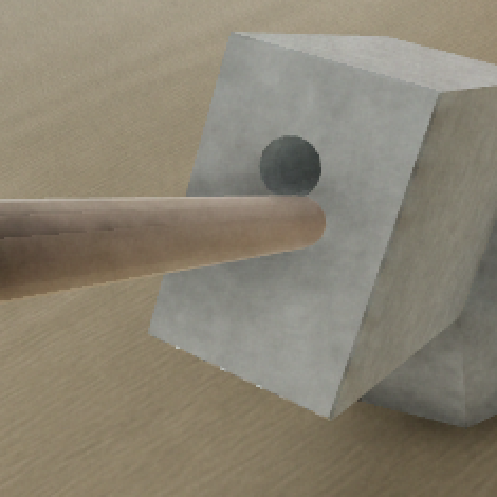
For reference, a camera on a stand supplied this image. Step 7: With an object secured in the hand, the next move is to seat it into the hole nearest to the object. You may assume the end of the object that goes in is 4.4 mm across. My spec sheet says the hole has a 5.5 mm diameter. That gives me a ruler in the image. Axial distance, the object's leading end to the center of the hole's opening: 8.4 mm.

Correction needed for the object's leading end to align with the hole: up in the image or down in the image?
up
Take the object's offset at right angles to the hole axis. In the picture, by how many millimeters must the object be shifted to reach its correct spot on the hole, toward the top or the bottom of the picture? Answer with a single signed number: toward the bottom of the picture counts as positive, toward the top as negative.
-4.5 mm
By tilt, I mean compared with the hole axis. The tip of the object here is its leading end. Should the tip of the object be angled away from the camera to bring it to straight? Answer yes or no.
no
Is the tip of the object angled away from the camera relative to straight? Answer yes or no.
yes
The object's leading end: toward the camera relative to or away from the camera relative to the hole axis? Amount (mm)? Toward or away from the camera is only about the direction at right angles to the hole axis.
toward, 3.2 mm
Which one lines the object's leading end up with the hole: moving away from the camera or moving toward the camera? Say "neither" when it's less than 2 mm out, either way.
away
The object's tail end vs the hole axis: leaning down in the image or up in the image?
up
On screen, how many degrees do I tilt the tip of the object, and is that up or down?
4.9°, up
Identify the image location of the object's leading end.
(303, 221)
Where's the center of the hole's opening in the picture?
(289, 167)
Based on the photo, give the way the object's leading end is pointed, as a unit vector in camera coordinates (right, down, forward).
[0.56, -0.03, 0.83]
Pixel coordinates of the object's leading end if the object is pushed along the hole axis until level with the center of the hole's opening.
(341, 208)
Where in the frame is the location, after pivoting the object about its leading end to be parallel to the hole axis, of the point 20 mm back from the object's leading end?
(183, 264)
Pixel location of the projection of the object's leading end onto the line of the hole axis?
(249, 177)
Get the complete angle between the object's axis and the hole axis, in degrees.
6.1°
